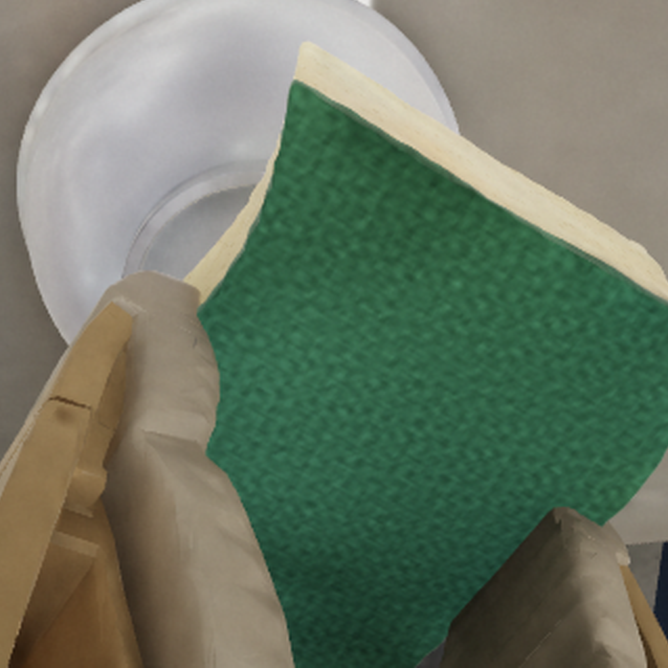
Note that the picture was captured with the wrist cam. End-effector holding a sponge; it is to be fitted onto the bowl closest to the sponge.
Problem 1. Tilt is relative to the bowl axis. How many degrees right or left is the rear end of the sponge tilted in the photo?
9° left.
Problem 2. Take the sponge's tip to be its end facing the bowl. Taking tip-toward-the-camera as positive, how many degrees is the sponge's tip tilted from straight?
4 degrees
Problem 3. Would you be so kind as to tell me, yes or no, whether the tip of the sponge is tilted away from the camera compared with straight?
No
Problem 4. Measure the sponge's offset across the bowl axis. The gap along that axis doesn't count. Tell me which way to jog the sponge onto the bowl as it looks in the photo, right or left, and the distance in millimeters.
Left, 11.4 millimeters
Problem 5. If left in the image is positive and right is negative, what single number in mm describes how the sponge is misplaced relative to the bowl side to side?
-11.4 mm
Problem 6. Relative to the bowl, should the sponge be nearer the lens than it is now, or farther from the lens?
Nearer
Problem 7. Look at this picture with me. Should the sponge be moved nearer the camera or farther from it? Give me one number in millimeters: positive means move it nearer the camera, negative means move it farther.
+4.6 mm
